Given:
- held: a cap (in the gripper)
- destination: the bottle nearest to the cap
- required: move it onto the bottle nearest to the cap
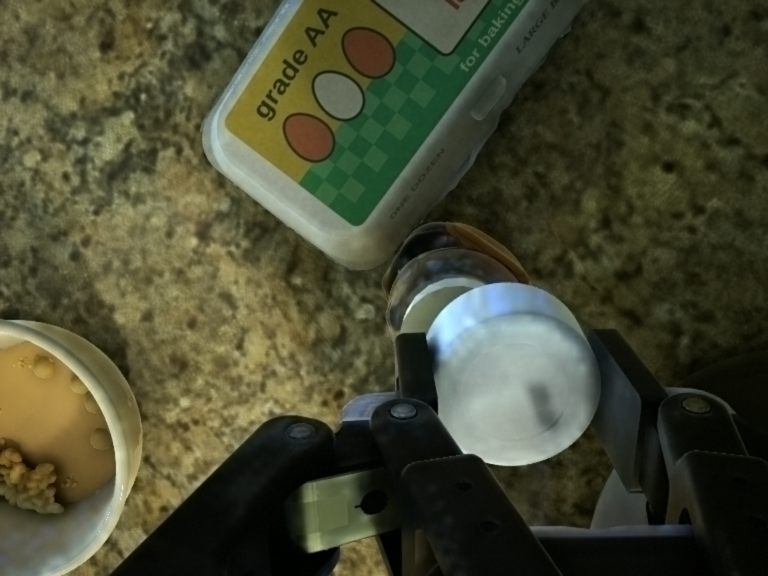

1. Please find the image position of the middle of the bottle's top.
[457, 344]

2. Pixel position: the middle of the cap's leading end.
[503, 358]

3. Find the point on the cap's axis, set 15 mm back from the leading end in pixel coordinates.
[512, 385]

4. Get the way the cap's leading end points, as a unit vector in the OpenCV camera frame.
[0.02, -0.32, 0.95]

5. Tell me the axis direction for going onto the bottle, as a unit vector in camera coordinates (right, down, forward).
[0.11, -0.16, 0.98]

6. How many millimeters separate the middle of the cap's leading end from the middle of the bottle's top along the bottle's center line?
Hard to tell from nearly end-on: probably 19 to 41 mm. A side view would settle it.

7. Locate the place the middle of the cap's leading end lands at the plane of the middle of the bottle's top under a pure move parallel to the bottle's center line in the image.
[497, 333]

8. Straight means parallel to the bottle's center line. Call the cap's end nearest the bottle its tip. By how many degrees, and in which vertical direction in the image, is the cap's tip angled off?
9° up

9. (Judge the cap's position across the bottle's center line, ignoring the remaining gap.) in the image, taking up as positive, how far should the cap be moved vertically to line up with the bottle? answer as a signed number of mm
-3.8 mm

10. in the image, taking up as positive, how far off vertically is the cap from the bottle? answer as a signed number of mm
+3.8 mm

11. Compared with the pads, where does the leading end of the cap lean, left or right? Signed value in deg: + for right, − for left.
1

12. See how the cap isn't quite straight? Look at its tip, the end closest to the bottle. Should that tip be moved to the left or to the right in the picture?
Right

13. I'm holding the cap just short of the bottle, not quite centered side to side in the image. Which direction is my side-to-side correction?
Leftward.

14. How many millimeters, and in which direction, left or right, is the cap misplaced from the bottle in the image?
11.5 mm, right
